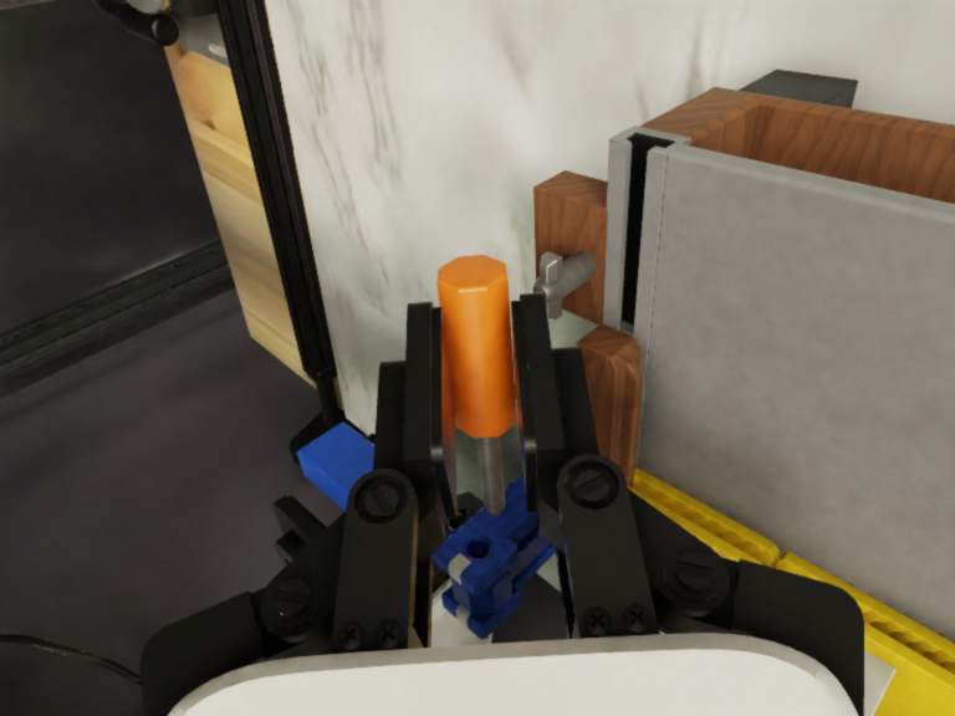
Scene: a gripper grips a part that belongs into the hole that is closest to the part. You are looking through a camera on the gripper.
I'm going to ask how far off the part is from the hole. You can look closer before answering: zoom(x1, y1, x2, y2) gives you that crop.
zoom(430, 380, 610, 560)
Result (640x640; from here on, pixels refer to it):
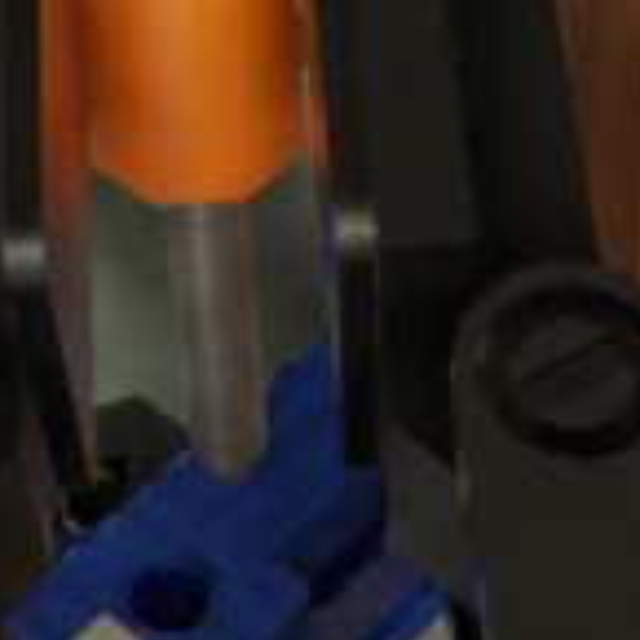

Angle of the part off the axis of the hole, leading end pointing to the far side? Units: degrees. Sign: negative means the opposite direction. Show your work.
If it were straight, the part would be seen about 40° from end-on
It's seen about 41° from end-on
Its back end leans 41 - 40 = 1° to the far side, so its leading end points to the near side
=> -1

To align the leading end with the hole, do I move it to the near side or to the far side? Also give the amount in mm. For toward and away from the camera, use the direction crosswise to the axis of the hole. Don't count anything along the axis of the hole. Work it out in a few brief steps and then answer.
Leading end at (231, 470), hole at (167, 591)
Gap along the axis ≈ 16.5 mm
Pushed straight in, it lands at (241, 599)
Its miss has a component of 15.6 px to the near side
Scale that way ≈ 9.91 px/mm
Offset = 15.6 / 9.91 = 1.6 mm
=> 1.6 mm to the far side

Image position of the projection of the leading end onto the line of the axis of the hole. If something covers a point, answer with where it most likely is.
(153, 462)
